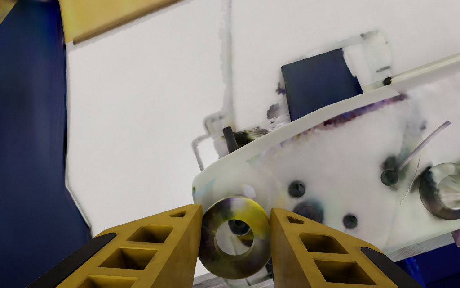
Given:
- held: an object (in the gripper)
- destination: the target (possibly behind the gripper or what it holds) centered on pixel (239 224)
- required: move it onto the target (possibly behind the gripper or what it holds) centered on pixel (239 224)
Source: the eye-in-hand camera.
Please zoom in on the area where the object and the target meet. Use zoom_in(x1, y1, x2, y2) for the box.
zoom_in(160, 148, 300, 288)
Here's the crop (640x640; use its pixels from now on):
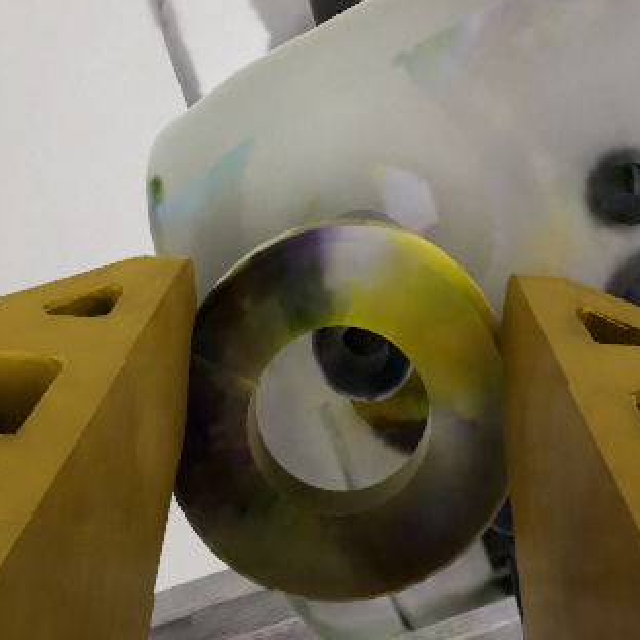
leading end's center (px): (338, 397)
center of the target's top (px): (364, 350)
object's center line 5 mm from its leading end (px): (336, 417)
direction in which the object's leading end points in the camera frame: [0.05, 0.05, 1.00]
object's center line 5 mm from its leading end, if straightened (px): (336, 418)
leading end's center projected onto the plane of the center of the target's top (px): (338, 388)
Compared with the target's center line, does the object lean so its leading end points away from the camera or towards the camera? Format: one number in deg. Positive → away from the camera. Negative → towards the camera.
1
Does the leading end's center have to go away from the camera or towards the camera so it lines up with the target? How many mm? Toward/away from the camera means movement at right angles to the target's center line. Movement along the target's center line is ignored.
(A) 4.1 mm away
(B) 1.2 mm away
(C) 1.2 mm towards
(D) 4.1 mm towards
D
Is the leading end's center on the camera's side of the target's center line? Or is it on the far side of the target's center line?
far side
